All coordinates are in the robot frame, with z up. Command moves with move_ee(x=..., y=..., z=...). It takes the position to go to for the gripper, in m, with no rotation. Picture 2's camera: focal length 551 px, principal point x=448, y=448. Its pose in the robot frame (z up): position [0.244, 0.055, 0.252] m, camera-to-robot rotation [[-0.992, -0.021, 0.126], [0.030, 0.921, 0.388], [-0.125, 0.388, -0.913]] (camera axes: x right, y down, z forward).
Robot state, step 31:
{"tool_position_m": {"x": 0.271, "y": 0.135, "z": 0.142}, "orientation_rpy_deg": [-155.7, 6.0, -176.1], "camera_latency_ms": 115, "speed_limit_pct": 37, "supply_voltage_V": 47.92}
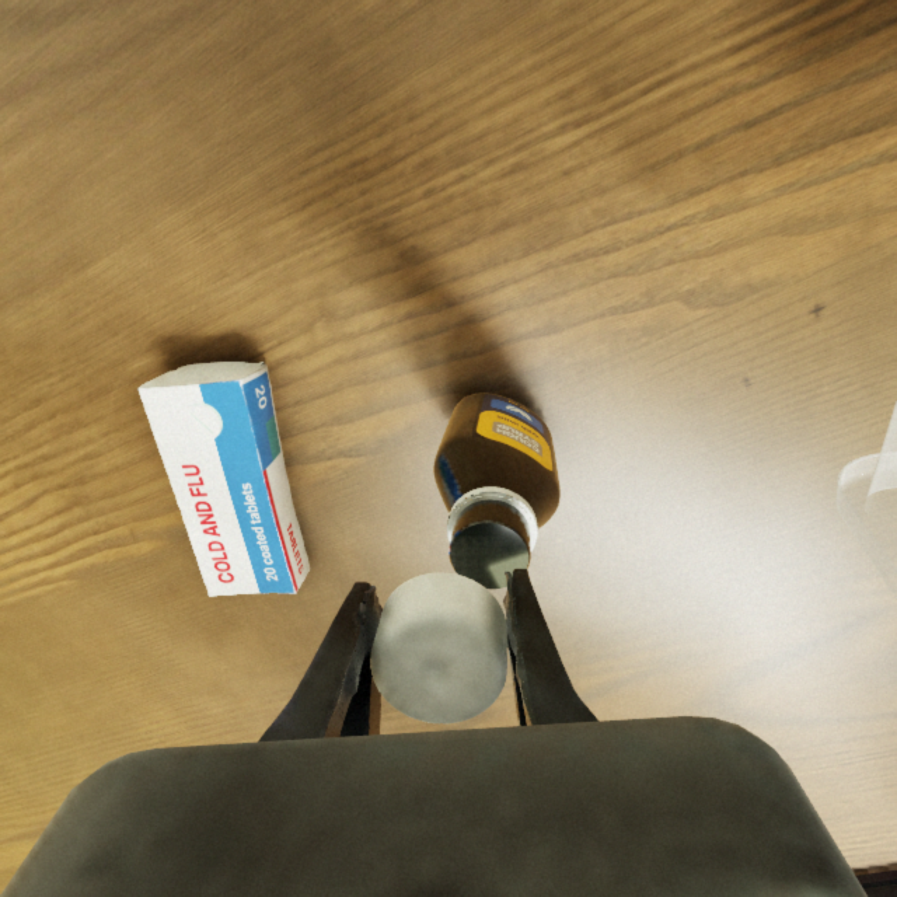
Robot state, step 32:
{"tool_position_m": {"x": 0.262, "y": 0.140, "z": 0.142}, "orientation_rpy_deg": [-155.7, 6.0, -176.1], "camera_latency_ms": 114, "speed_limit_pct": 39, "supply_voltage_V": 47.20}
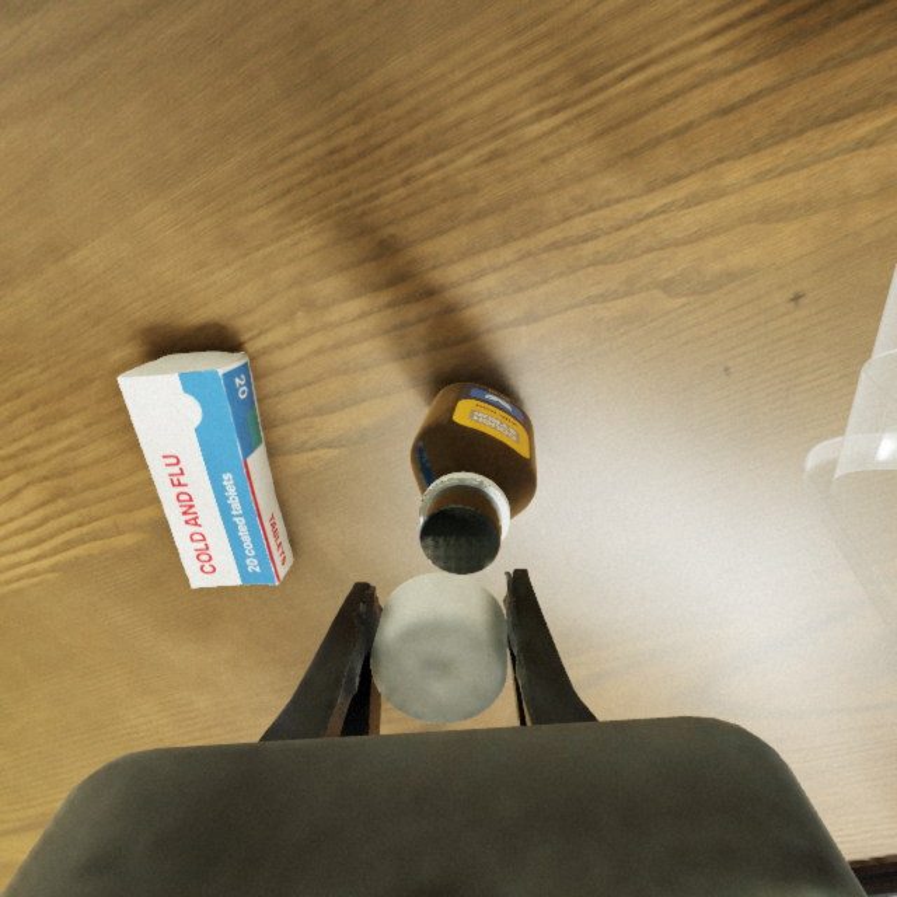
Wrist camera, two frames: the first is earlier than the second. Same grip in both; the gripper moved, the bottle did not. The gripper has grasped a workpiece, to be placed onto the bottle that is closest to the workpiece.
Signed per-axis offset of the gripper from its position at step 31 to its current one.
{"x": -0.009, "y": 0.005, "z": 0.000}

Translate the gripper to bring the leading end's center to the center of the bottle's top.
move_ee(x=0.262, y=0.140, z=0.104)

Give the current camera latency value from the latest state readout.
114 ms

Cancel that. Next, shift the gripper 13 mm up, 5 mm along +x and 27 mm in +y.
move_ee(x=0.267, y=0.167, z=0.155)
